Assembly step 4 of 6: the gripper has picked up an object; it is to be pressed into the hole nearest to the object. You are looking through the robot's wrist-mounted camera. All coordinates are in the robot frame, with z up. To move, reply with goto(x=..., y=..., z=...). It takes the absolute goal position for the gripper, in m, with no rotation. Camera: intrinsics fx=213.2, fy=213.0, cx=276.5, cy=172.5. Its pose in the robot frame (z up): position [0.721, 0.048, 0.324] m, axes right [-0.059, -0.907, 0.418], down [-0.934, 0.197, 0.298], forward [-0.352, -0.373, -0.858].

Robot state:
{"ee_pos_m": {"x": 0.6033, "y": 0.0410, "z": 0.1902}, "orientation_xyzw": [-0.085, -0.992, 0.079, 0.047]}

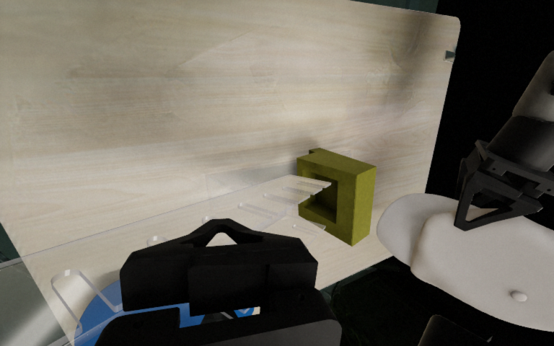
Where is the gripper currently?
{"x": 0.6033, "y": 0.0410, "z": 0.1902}
